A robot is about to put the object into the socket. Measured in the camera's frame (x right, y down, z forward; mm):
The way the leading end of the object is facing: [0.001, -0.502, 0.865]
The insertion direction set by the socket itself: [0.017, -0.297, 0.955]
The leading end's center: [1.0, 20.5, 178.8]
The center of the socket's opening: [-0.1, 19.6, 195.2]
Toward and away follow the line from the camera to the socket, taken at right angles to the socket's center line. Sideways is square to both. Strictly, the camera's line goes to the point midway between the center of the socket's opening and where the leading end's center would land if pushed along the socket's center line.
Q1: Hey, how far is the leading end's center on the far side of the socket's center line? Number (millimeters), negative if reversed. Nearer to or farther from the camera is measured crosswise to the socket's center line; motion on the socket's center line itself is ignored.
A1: -4

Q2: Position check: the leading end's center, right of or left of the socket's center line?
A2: Right

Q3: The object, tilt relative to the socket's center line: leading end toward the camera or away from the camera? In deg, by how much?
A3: Toward, 12.8 deg

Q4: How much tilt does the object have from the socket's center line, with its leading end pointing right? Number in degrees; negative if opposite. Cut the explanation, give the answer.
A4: -1.3
